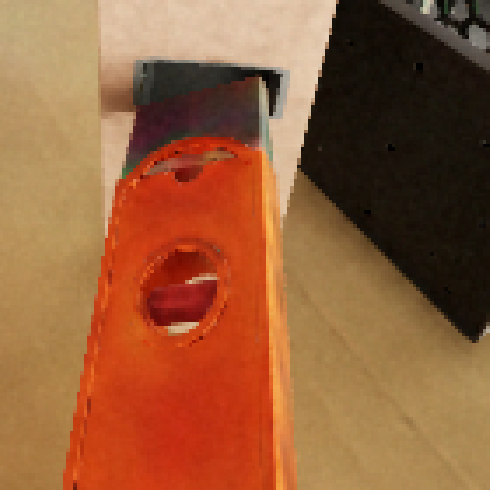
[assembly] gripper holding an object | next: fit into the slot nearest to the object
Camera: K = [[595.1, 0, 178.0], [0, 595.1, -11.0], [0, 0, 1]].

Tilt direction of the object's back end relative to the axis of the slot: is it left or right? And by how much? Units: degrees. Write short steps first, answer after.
Leading end at (201, 96)
50 mm back along its center line: (194, 253)
If it were straight, that would be at (196, 243)
The difference has a component of 1.5 px left
At about 4.18 px/mm, that's 1.5 / 4.18 = 0.4 mm
Its back end leans asin(0.4 / 50) = 0° that way
Final answer: 0°

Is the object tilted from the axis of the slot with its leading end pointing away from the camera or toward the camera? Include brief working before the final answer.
If it were straight, the object would be seen about 43° from end-on
It's seen about 48° from end-on
Its back end leans 48 - 43 = 5° away from the camera, so its leading end points toward the camera
Final answer: Toward

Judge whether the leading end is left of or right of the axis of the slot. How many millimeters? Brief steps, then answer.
Leading end at (201, 96), slot at (209, 88)
Gap along the axis ≈ 5.5 mm
Pushed straight in, it lands at (202, 83)
Its miss has a component of 7.3 px left
Scale that way ≈ 3.17 px/mm
Offset = 7.3 / 3.17 = 2.3 mm
Final answer: Left, 2.3 mm

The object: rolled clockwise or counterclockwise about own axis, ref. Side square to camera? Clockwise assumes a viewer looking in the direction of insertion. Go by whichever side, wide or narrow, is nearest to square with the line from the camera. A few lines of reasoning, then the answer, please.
Across its leading end, its midline runs from (143, 109) to (264, 81)
Square to the camera, that would run from (137, 92) to (266, 99)
So it's rolled about 23° counterclockwise
Final answer: Counterclockwise

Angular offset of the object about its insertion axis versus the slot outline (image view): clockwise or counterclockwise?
counterclockwise

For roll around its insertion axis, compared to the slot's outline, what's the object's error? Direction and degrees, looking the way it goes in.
Counterclockwise 25°

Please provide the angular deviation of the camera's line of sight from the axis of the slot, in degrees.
43°

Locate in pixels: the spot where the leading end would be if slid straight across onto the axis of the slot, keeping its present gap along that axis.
(209, 100)
